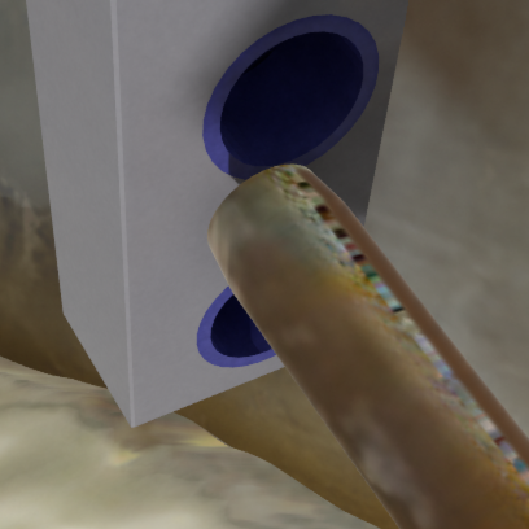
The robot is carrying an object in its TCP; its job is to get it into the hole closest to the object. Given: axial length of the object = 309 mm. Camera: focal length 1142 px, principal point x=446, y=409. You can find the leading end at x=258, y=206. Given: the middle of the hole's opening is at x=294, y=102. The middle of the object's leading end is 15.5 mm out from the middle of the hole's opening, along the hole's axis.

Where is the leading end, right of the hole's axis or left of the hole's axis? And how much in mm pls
18.0 mm left
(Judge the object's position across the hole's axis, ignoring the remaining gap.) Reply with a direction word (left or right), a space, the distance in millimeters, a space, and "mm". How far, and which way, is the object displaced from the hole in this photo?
left 18.0 mm
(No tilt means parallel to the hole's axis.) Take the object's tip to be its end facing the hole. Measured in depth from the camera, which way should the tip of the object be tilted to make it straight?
Away from the camera
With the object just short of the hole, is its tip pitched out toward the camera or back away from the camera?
Out toward the camera
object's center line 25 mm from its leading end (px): x=328, y=297
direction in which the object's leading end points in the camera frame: [-0.58, -0.75, 0.33]
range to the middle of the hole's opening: 23.9 cm
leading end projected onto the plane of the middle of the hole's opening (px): x=220, y=154
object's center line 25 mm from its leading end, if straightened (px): x=323, y=296
